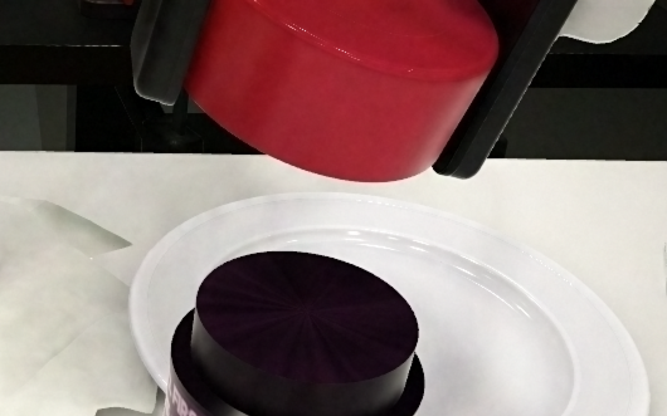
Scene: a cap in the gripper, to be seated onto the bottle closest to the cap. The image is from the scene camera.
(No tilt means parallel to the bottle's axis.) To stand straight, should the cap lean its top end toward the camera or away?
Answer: away

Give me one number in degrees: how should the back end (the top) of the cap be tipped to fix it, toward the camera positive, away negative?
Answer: -7°

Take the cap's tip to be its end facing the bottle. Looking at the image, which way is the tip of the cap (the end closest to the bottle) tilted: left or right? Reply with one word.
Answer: left

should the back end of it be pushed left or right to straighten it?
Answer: left

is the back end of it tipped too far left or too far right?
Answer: right

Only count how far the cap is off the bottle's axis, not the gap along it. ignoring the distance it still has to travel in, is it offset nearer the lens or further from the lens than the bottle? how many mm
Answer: further from the lens, 5.9 mm

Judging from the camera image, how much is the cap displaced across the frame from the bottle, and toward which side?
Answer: 7.3 mm toward the left
